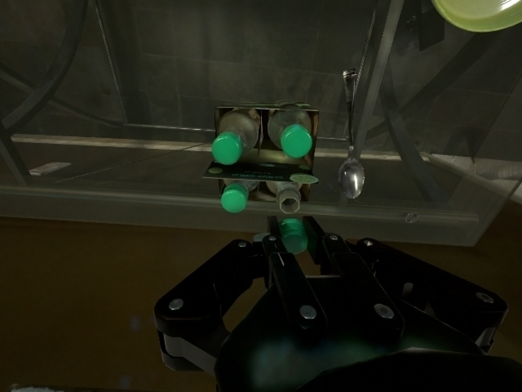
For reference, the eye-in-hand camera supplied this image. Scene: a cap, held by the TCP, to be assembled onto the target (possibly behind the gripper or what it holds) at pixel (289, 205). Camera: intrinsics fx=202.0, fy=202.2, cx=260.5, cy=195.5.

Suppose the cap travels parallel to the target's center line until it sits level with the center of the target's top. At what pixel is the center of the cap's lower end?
(285,206)
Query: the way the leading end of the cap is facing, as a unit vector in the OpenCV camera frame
[-0.04, -0.61, 0.79]
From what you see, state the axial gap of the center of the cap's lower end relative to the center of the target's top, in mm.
35.4 mm
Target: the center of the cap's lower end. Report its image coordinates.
(288,229)
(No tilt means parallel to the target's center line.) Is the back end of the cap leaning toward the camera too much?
No
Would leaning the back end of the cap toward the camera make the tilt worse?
No
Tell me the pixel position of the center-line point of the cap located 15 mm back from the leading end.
(291,243)
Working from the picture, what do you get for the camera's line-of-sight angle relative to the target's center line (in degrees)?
32 degrees
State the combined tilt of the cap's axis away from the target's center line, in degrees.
10 degrees
